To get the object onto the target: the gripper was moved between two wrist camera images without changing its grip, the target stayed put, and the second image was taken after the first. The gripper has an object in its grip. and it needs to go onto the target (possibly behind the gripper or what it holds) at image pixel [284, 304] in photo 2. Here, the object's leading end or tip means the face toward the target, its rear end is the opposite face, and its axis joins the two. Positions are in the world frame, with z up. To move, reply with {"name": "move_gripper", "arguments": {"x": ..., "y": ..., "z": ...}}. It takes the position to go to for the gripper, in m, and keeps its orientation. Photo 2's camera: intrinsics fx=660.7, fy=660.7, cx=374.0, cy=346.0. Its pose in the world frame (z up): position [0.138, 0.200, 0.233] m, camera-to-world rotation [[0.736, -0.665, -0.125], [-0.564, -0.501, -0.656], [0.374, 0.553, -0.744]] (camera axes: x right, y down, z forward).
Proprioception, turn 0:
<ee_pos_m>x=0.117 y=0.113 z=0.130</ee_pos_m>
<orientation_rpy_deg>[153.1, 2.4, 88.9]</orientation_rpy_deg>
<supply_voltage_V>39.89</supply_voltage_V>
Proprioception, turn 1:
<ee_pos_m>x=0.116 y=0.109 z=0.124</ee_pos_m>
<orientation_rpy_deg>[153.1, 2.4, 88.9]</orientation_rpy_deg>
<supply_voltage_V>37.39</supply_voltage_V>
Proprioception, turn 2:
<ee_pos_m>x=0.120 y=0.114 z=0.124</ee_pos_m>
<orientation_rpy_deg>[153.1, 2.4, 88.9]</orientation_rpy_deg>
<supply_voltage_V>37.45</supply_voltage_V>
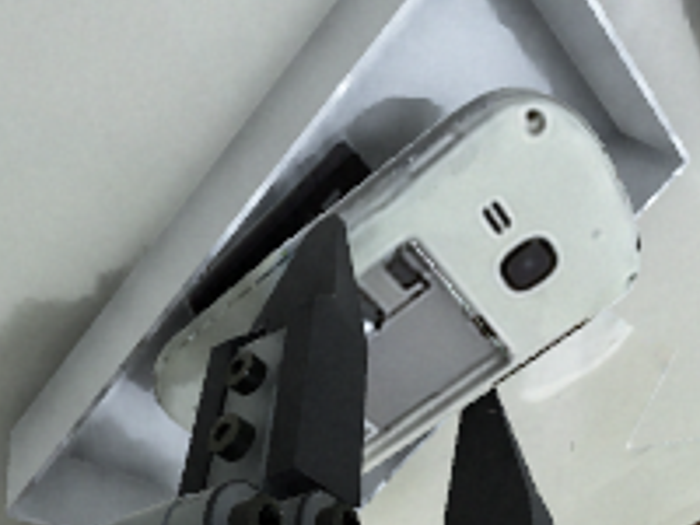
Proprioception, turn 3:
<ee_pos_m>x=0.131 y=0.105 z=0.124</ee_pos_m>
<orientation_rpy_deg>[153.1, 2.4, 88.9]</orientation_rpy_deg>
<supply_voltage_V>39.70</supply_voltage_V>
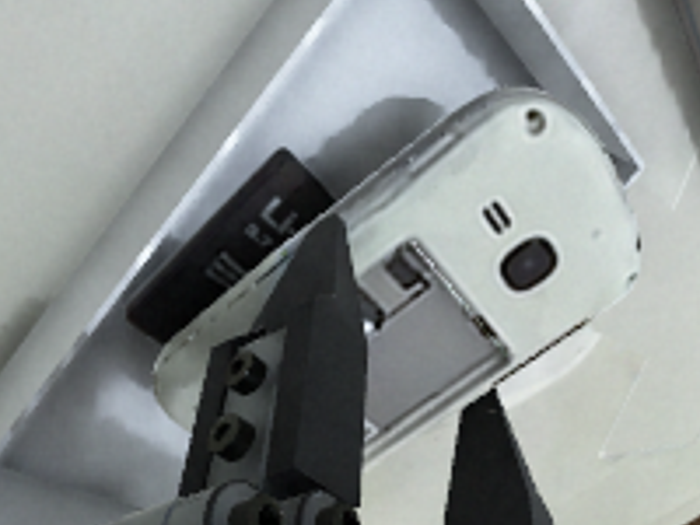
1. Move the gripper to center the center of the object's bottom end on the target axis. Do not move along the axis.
{"name": "move_gripper", "arguments": {"x": 0.110, "y": 0.112, "z": 0.124}}

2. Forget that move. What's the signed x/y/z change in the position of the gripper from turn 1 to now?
x=0.015 y=-0.004 z=0.000

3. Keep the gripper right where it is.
{"name": "move_gripper", "arguments": {"x": 0.131, "y": 0.105, "z": 0.124}}
